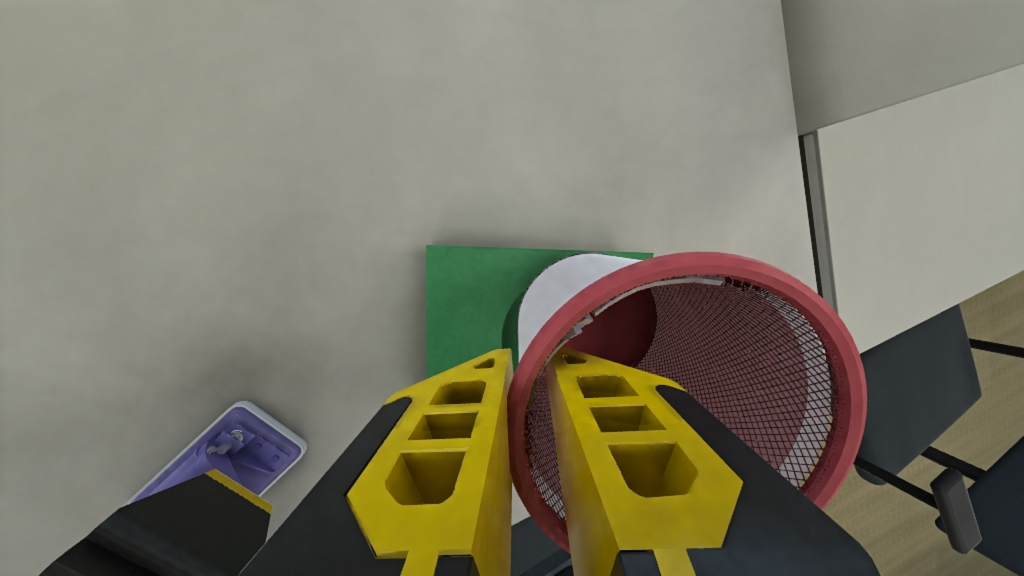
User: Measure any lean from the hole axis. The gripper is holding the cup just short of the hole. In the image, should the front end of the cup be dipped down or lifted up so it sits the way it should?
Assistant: down
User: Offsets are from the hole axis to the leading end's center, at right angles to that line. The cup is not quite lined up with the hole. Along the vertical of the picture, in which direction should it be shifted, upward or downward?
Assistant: Downward
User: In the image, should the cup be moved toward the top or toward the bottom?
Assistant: Bottom
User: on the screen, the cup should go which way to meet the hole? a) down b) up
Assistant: a
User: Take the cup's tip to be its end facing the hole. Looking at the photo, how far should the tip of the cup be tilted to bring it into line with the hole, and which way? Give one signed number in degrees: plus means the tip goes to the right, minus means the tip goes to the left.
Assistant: -11°
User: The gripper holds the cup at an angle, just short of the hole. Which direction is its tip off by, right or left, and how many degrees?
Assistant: Right, 11 degrees
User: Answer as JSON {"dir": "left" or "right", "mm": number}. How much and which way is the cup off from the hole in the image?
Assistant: {"dir": "right", "mm": 1.8}
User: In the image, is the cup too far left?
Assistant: No
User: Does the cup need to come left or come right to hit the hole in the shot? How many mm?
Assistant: Left, 1.8 mm
